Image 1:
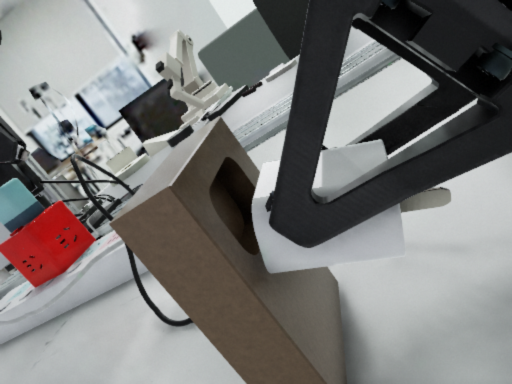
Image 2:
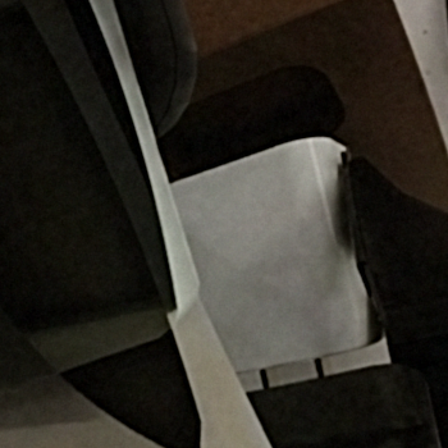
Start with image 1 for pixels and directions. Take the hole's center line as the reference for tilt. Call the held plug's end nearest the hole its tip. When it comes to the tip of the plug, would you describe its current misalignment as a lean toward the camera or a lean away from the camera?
Toward
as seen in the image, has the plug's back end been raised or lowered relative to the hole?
it's been lowered.
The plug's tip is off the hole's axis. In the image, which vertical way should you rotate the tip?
Down
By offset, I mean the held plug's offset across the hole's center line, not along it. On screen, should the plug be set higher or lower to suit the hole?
higher
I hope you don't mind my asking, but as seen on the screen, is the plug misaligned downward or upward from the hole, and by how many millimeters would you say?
Downward, 8.1 mm
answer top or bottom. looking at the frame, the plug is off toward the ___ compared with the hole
bottom
